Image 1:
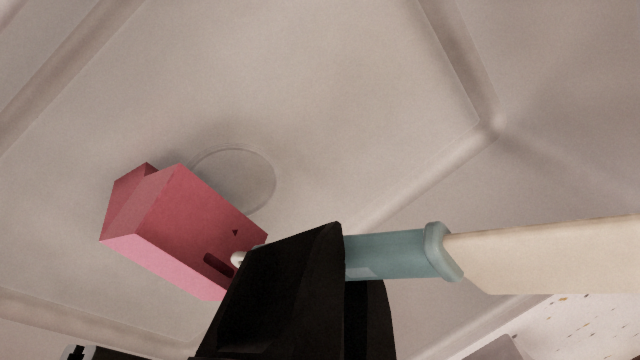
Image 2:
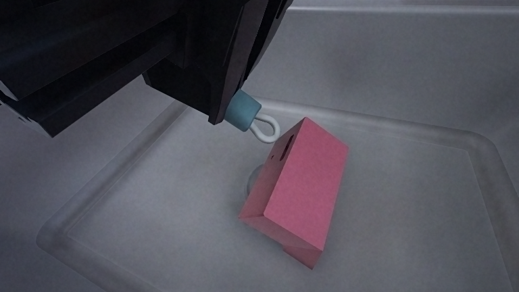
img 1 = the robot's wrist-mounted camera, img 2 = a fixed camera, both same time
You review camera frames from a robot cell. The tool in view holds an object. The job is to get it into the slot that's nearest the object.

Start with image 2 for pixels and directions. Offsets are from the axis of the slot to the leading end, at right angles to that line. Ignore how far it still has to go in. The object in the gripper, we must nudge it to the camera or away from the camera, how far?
To the camera, 3.6 mm.
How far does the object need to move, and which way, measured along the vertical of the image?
1.6 mm toward the bottom
